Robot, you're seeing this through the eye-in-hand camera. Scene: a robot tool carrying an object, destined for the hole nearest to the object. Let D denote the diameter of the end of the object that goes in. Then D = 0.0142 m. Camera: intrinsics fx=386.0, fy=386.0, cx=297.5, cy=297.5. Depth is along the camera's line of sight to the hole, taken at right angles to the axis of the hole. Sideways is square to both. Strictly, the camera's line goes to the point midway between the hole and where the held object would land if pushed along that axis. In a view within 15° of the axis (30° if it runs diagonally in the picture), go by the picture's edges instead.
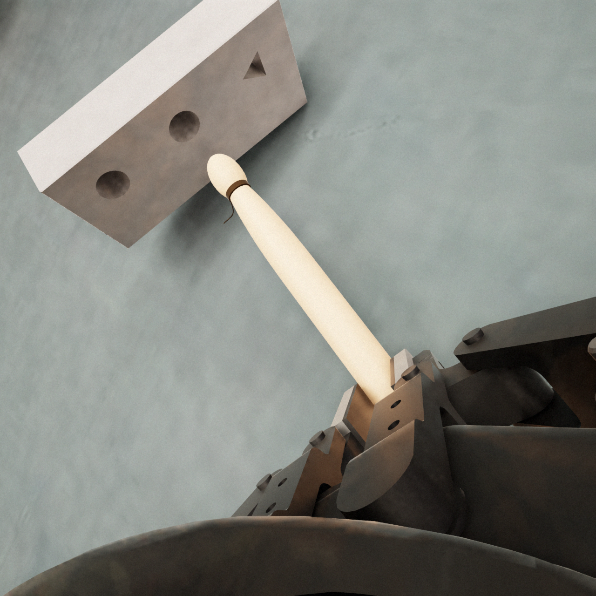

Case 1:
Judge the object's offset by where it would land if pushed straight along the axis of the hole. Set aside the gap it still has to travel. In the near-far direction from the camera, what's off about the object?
It's too far from the camera.
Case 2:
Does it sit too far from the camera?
Yes.
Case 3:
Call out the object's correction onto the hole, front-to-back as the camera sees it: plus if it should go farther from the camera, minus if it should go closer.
-2 mm
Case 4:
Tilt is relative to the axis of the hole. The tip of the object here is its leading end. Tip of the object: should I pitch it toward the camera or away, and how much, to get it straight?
Away, 8.9°
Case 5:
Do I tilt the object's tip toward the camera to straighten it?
No.
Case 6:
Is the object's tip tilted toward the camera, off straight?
Yes.
